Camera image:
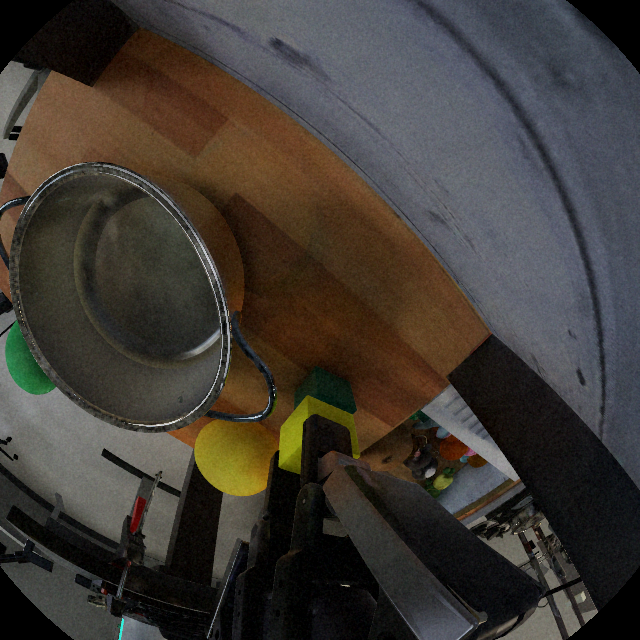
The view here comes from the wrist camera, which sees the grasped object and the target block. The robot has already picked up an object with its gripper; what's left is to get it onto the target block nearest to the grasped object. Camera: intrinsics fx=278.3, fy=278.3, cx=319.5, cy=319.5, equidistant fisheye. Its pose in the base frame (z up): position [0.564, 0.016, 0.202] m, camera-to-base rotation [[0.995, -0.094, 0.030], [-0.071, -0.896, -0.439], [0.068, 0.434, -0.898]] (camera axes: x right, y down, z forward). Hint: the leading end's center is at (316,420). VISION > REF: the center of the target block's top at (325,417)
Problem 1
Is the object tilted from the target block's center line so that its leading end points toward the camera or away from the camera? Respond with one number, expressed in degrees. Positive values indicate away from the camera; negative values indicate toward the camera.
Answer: 0

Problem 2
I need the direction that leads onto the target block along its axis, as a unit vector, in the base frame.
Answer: [0.00, 0.00, -1.00]

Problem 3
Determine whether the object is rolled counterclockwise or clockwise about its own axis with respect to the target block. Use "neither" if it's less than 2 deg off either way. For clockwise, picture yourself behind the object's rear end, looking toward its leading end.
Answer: neither

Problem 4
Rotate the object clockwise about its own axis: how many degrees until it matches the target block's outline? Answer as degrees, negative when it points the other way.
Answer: 0

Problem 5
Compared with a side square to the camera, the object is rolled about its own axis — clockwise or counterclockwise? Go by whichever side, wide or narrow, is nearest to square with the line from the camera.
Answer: clockwise

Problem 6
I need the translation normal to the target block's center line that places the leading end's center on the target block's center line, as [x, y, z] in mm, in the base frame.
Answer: [5.5, -14.3, 0.0]

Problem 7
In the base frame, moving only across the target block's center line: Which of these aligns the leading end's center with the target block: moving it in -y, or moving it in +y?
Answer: -y

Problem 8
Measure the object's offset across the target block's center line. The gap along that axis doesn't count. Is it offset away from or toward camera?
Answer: Toward
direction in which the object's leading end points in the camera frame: [-0.04, -0.43, 0.90]
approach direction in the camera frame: [-0.07, -0.43, 0.90]
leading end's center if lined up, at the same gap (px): (327,436)
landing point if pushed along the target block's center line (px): (314,401)
